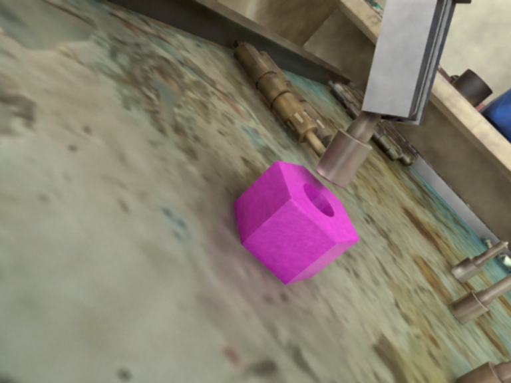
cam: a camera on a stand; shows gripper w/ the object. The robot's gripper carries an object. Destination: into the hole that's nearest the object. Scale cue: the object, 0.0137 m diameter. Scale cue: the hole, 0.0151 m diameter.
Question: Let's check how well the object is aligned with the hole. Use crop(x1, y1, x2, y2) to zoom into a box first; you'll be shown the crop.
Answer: crop(220, 90, 390, 260)
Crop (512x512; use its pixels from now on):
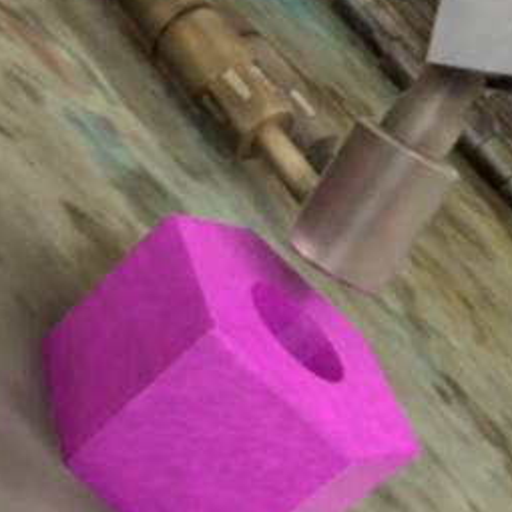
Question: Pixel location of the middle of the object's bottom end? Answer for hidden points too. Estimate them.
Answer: (331, 266)
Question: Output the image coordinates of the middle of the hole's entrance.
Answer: (297, 331)
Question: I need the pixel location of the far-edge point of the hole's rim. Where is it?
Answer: (311, 318)
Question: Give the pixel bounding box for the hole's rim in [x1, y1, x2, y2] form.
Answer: [250, 282, 343, 382]
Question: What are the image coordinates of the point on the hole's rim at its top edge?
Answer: (253, 283)
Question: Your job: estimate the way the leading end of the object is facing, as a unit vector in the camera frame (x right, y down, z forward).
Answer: [-0.48, 0.83, 0.29]
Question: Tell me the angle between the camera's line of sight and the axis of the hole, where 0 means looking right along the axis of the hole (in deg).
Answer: 72
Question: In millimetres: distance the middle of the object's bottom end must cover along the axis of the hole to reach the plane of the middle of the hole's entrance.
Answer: 6 mm
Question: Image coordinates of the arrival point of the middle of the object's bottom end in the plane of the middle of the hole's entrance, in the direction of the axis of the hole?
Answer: (298, 296)
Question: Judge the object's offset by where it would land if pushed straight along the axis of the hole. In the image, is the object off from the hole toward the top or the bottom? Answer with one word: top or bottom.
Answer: top
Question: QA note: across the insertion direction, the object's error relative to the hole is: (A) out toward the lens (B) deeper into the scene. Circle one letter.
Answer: B
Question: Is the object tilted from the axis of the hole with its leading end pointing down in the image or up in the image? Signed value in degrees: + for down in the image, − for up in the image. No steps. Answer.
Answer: 15
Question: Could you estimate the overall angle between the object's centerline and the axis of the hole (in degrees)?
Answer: 16
